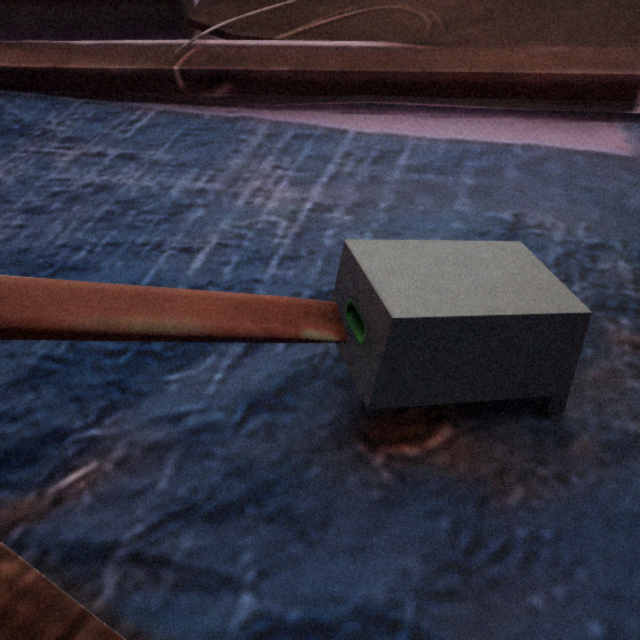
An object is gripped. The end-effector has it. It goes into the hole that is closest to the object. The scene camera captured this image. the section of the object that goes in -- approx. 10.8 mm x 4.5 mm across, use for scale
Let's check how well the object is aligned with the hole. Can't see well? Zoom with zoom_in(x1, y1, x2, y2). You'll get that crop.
zoom_in(180, 210, 420, 450)
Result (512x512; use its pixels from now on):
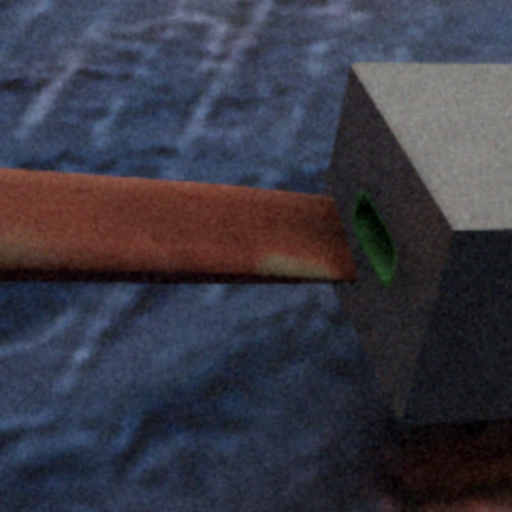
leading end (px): x=344, y=238
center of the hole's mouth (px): x=373, y=237
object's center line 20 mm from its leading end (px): x=183, y=231
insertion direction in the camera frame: [0.94, -0.03, 0.33]
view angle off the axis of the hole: 67.9°
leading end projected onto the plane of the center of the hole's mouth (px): x=386, y=237
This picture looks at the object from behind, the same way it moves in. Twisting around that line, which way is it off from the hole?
Clockwise.
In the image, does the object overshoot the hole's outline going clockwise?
Yes.
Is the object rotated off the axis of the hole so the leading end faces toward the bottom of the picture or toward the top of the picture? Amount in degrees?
3.6° down
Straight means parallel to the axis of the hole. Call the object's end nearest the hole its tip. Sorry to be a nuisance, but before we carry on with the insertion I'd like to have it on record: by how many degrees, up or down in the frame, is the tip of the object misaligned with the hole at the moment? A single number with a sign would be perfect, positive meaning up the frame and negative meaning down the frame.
-3.6°
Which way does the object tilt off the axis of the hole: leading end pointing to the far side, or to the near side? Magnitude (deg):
15.6° to the far side
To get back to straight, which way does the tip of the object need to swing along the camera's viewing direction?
Toward the camera
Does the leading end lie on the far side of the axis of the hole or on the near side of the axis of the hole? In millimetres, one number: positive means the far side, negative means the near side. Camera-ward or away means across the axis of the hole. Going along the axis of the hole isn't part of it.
-3.5
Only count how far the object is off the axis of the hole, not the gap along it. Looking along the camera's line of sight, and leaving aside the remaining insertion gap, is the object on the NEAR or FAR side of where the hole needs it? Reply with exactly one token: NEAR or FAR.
NEAR
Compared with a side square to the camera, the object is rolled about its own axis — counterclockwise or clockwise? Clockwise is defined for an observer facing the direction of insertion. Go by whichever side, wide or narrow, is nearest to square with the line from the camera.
counterclockwise
